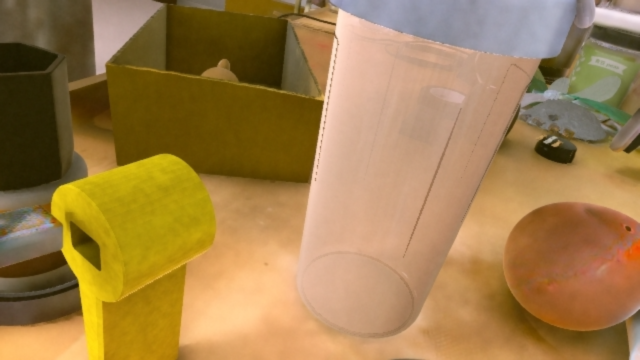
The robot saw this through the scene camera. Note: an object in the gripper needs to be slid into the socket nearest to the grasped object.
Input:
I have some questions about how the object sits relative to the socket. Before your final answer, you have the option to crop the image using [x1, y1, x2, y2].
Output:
[0, 110, 180, 290]
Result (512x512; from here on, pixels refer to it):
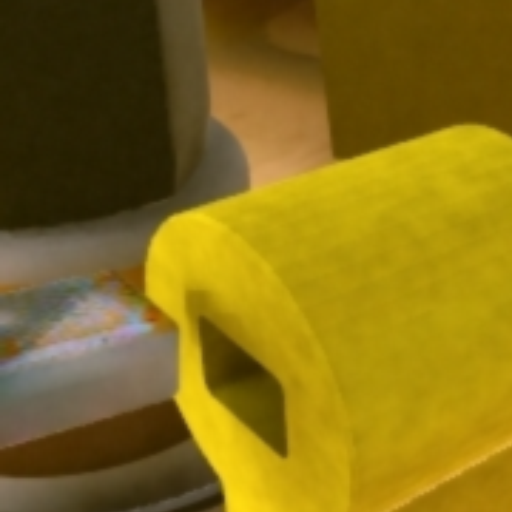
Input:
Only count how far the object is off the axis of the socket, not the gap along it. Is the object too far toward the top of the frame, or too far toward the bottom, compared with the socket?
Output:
Too far toward the top
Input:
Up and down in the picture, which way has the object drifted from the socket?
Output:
Up
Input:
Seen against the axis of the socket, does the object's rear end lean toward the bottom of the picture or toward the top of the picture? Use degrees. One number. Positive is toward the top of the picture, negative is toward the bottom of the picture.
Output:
7
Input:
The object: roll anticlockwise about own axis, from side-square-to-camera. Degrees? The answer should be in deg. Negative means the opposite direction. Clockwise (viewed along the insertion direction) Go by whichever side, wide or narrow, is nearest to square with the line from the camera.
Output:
-33
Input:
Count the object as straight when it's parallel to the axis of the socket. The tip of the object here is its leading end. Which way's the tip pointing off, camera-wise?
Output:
Away from the camera.
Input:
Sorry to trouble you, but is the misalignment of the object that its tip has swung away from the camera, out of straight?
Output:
Yes
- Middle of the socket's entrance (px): (242, 386)
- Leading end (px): (151, 330)
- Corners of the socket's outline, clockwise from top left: (196, 309), (283, 383), (288, 464), (204, 389)
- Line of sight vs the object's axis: 69 degrees
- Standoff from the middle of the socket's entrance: 5.4 mm
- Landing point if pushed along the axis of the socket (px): (205, 310)
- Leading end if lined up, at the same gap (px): (189, 409)
